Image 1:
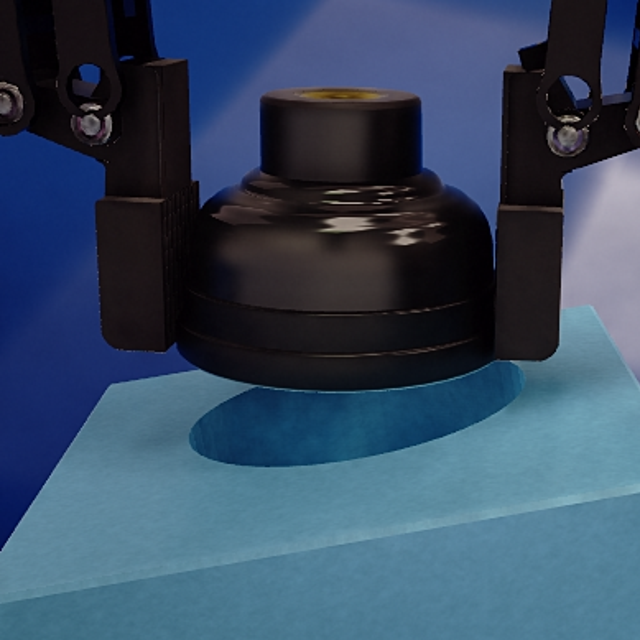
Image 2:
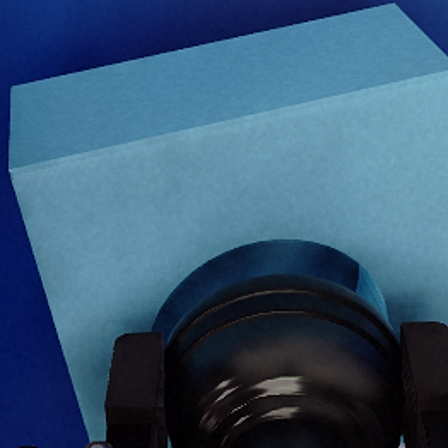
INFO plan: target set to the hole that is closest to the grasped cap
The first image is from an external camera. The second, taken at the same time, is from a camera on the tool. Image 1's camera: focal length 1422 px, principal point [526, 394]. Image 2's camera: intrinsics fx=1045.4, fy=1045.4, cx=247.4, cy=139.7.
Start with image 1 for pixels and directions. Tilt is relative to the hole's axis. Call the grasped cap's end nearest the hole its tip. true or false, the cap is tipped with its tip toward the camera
false

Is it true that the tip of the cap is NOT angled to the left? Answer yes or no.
no

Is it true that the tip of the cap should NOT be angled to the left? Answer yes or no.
yes
